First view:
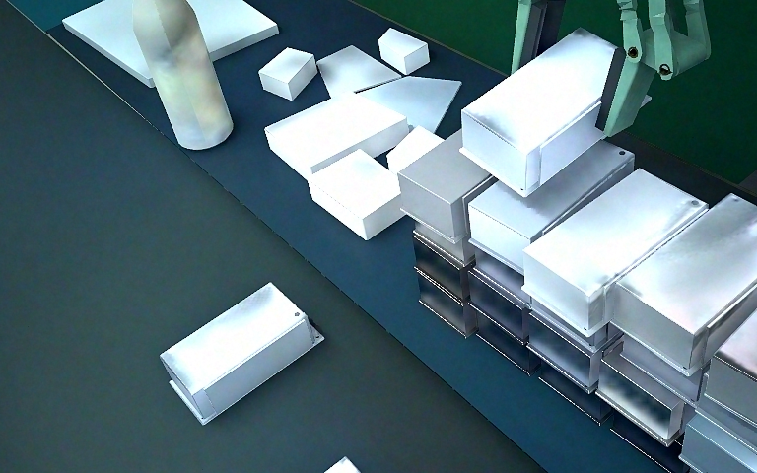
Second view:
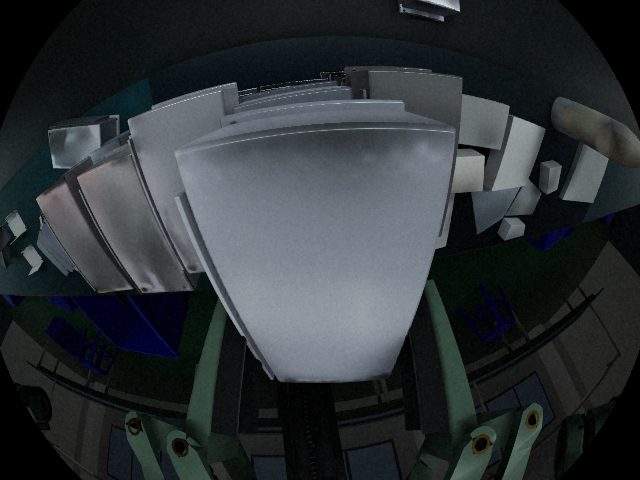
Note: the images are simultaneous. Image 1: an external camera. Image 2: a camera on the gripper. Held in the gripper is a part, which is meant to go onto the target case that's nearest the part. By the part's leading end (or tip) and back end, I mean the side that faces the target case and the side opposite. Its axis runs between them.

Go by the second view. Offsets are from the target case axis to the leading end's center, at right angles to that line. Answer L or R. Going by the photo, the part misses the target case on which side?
R
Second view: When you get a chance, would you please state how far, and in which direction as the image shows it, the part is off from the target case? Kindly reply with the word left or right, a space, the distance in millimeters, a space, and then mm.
right 3.2 mm
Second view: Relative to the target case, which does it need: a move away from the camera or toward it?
toward
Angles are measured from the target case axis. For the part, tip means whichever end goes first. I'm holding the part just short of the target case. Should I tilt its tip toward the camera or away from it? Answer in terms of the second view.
Toward the camera.
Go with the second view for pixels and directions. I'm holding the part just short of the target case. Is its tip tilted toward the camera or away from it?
Away from the camera.
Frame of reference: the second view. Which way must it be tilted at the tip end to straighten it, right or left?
left
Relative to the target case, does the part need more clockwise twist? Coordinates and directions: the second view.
No.
